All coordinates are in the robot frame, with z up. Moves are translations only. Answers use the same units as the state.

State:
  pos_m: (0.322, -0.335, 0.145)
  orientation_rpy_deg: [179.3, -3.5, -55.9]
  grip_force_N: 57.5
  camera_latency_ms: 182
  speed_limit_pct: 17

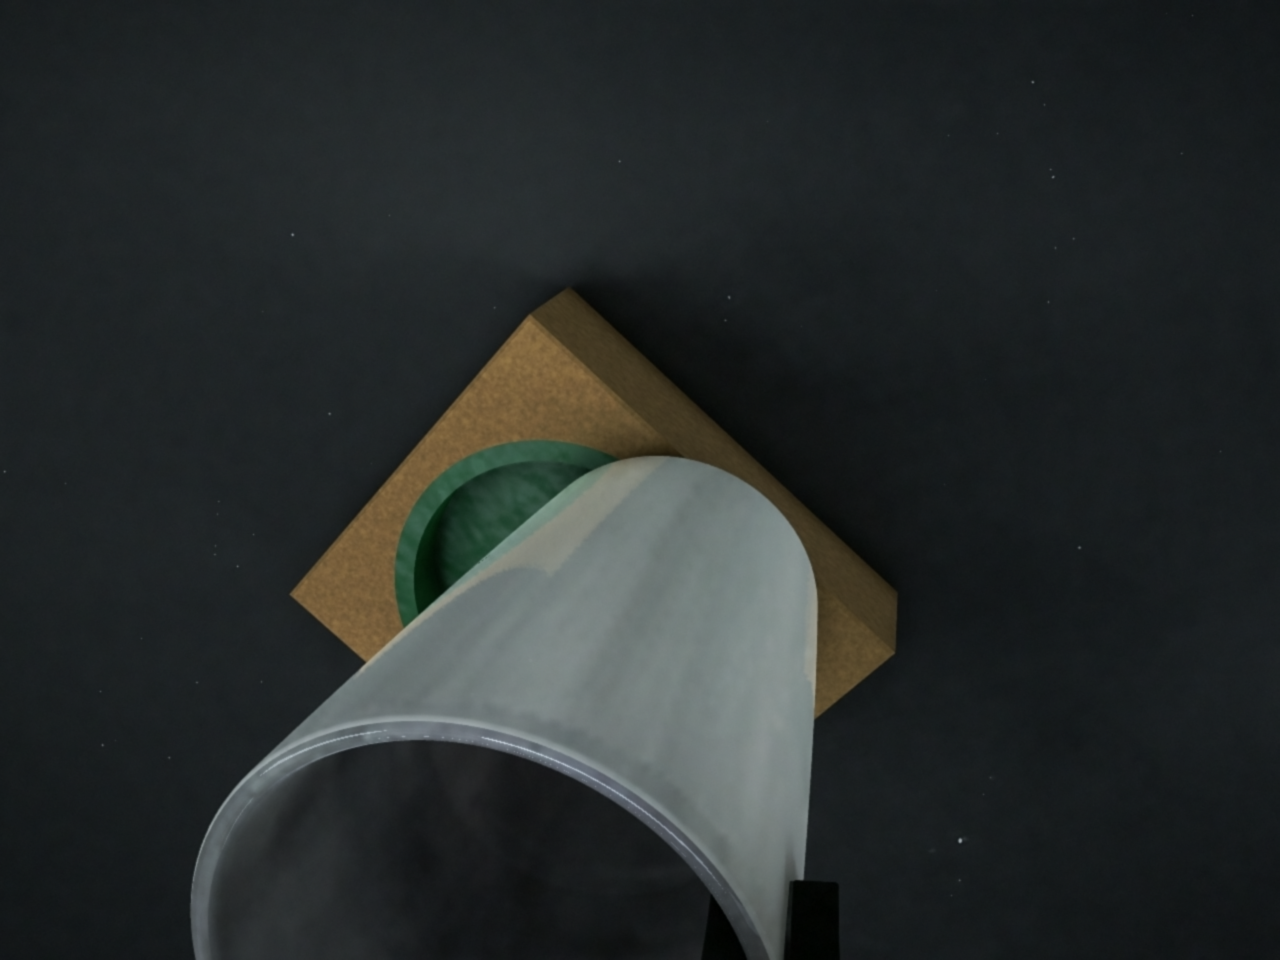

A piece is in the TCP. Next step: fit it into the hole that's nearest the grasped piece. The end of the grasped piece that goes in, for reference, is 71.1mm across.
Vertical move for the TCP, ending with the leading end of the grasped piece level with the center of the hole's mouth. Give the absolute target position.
(0.322, -0.335, 0.142)
